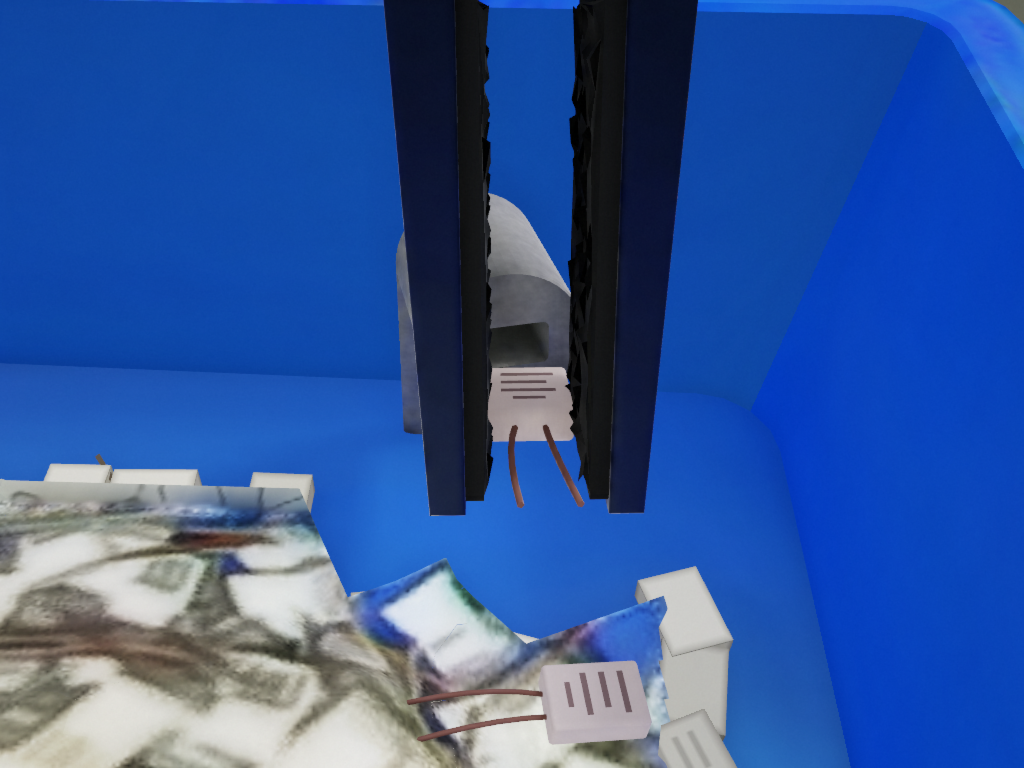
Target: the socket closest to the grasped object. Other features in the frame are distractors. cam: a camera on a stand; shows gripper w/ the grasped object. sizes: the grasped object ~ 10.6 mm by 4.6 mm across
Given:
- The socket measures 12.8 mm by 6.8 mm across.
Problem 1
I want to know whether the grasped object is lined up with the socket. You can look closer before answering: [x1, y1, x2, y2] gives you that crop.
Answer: [310, 260, 700, 650]
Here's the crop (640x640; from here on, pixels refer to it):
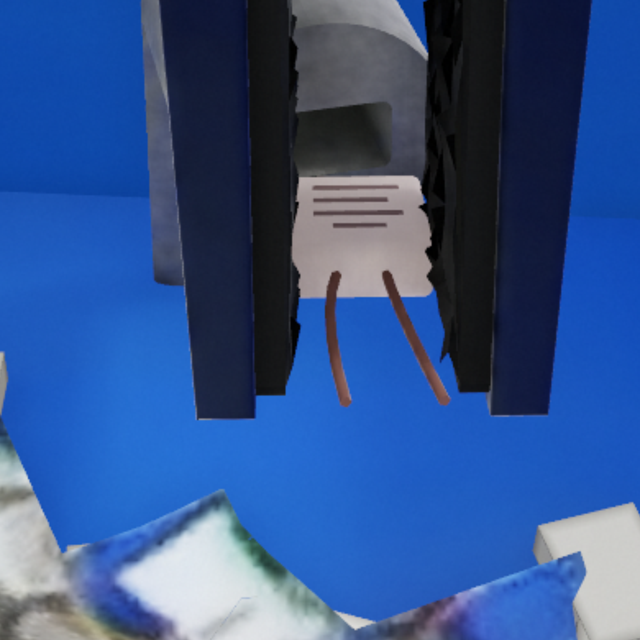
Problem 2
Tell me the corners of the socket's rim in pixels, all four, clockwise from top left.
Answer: (248, 118), (392, 100), (391, 165), (251, 184)
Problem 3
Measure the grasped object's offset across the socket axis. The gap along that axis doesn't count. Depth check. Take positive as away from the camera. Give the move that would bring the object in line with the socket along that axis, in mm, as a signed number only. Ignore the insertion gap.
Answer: +1.6
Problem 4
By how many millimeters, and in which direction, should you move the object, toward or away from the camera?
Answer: 1.6 mm away from the camera
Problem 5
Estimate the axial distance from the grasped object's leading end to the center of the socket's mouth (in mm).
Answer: 11.9
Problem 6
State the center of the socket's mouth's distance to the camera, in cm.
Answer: 14.3 cm
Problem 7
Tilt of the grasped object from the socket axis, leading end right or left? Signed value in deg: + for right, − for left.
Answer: 6
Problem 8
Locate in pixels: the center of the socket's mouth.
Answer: (321, 142)
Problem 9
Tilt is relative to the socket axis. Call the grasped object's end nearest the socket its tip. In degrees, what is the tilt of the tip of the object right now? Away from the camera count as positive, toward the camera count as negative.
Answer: +17°
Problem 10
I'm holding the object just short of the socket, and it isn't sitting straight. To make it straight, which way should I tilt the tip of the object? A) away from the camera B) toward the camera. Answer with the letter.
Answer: B
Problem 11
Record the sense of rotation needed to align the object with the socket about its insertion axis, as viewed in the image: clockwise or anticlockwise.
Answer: anticlockwise
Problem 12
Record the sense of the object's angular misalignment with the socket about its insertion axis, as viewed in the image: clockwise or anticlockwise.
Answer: clockwise
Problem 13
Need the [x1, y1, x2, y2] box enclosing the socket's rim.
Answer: [248, 100, 392, 184]
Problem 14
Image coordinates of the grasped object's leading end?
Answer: (353, 200)
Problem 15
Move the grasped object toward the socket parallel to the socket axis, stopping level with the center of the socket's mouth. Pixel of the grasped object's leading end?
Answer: (320, 126)
